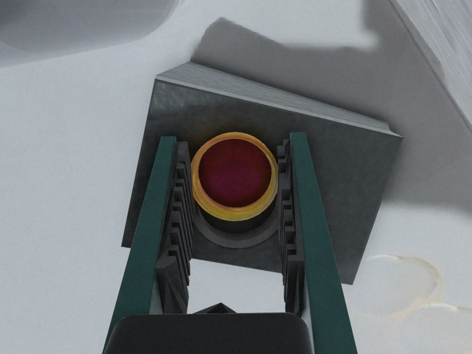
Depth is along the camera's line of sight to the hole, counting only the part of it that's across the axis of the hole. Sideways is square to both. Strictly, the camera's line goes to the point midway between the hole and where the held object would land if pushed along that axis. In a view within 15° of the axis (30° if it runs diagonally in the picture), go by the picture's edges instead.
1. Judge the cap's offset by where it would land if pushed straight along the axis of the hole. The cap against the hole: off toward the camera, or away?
toward the camera
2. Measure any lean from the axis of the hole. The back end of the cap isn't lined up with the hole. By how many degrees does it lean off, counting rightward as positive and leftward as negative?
-8°
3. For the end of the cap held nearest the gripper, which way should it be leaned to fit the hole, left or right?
right
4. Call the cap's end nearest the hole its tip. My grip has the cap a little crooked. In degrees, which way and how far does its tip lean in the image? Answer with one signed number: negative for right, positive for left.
-8°
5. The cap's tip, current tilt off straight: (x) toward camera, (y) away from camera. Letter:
y
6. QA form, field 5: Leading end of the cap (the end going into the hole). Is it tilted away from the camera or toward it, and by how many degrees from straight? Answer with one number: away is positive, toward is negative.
6°
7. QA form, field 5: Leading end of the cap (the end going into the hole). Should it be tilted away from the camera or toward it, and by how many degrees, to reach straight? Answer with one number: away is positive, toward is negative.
-6°
